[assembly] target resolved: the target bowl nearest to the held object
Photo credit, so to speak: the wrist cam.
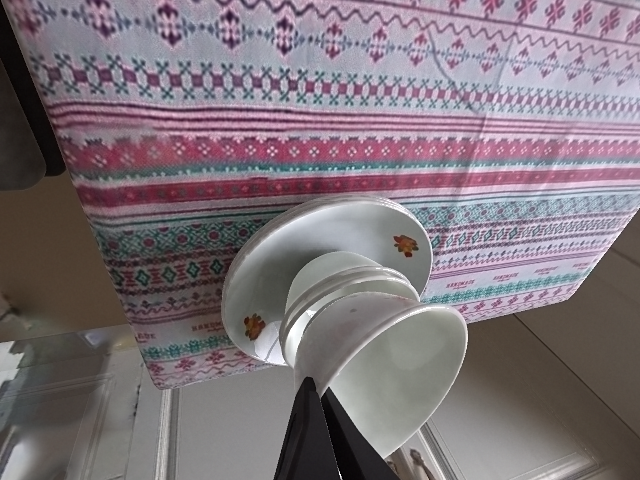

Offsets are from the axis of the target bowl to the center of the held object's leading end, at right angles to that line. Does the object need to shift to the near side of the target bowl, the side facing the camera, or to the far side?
far

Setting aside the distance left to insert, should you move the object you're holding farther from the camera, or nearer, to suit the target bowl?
Farther

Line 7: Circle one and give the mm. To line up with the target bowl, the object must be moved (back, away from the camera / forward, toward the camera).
Back, away from the camera, 27.9 mm

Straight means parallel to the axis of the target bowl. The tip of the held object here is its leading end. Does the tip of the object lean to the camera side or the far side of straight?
It leans to the far side, by 5°.

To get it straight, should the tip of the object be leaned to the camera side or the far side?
Lean it 5° to the camera side.

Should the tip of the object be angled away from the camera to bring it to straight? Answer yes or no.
no

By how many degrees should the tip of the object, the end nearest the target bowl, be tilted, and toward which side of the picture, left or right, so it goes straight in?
15° to the right

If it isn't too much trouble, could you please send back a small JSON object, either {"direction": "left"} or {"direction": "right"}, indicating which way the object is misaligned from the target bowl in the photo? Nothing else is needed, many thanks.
{"direction": "left"}

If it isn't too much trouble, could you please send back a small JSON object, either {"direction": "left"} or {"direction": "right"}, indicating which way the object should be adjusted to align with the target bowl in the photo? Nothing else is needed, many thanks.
{"direction": "right"}
